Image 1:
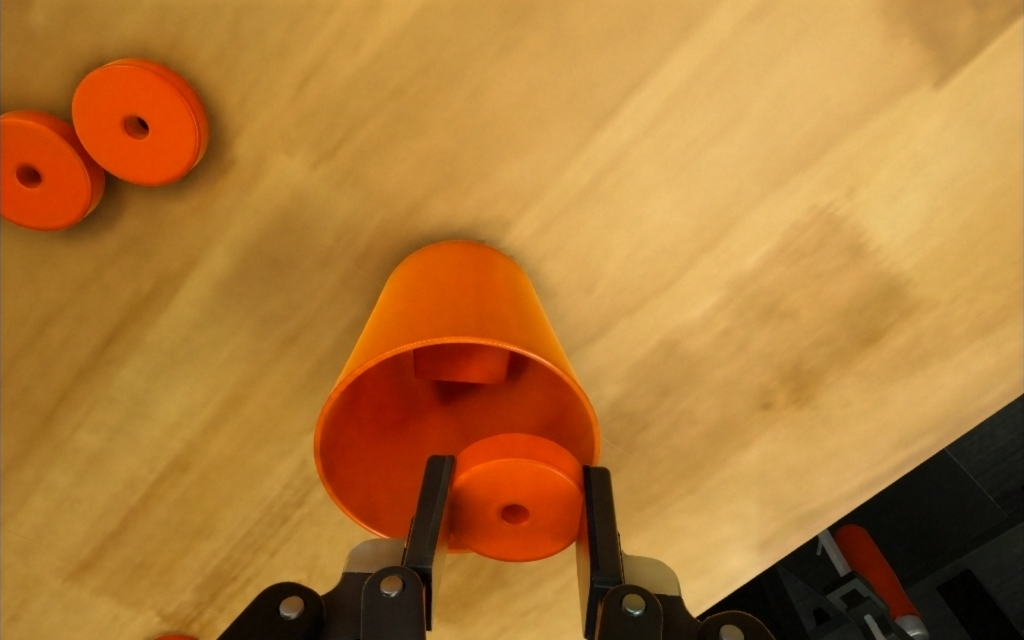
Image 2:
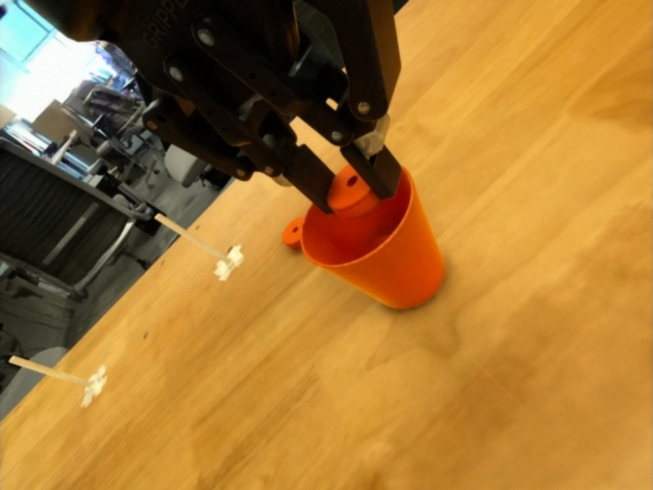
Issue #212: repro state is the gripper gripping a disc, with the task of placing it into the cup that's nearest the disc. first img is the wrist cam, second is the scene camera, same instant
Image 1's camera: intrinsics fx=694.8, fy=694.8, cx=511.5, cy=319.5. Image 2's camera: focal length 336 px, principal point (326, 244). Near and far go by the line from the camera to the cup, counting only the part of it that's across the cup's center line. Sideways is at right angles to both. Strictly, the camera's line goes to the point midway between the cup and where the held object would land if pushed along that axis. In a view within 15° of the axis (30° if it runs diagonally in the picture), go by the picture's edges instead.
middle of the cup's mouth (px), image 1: (459, 457)
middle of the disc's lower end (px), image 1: (516, 485)
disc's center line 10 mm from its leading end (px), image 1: (515, 514)
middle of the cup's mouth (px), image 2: (351, 210)
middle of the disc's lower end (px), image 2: (363, 192)
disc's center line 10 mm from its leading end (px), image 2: (352, 181)
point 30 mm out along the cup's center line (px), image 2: (323, 177)
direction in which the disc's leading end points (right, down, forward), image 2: [0.64, 0.51, 0.58]
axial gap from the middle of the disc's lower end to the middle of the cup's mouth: 12 mm
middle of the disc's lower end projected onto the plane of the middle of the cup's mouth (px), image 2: (373, 205)
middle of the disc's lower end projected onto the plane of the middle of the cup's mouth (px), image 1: (513, 454)
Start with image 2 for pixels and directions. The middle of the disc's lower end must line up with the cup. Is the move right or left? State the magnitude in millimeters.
11 mm left
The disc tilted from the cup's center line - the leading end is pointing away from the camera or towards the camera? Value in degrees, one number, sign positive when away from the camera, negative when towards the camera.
-3
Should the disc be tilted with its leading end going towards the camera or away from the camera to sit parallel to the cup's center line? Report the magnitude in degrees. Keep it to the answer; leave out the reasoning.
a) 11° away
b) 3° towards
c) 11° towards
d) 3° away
d
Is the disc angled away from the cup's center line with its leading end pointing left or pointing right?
right
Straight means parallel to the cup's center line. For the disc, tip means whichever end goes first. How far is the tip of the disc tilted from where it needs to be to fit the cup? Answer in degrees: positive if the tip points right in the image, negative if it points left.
+5°
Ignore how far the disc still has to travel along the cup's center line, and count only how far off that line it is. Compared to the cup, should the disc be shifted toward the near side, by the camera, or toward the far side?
Toward the far side, 10 mm.
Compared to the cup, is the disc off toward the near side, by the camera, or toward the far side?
Toward the near side, 10 mm.
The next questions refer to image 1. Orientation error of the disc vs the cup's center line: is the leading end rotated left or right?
right
